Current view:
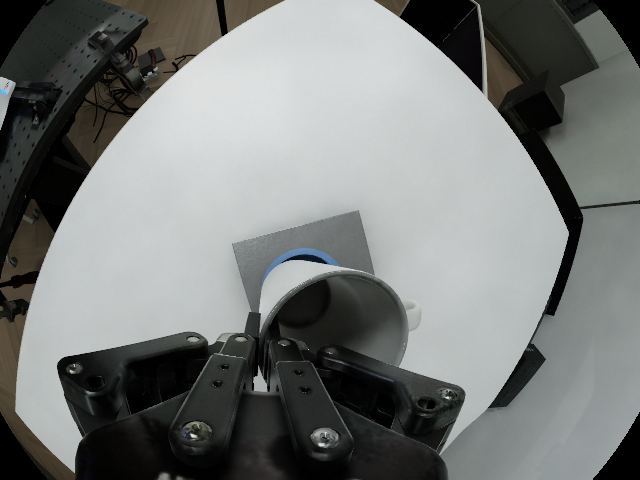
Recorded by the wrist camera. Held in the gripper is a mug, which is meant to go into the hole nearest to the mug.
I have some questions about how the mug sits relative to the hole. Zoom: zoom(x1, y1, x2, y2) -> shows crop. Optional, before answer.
zoom(210, 220, 390, 400)
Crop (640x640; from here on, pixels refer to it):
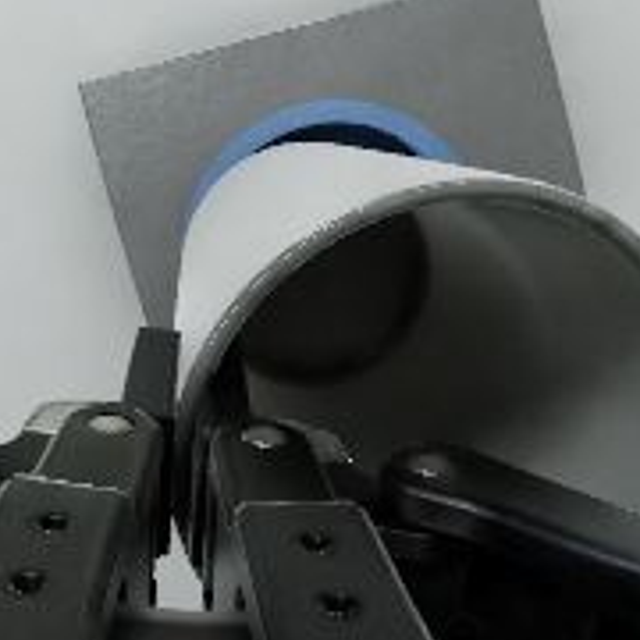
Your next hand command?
Tilt the mug's tail end 4 degrees left and 2 degrees up in the image, pivoting on its leading end. Move the mug 9 mm right and 2 mm up in the image. Then slide it straight in.
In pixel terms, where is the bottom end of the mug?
(307,265)
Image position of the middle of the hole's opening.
(338,254)
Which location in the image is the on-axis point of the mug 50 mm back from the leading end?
(346,316)
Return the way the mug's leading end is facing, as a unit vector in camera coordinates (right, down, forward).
[-0.26, -0.02, 0.96]
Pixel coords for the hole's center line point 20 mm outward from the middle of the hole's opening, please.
(348,268)
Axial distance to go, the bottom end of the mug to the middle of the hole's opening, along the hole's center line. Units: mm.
Hard to tell from nearly end-on: about 0 to 21 mm. A look from the side would help.
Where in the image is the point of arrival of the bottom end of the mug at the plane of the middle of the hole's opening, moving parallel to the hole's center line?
(306,262)
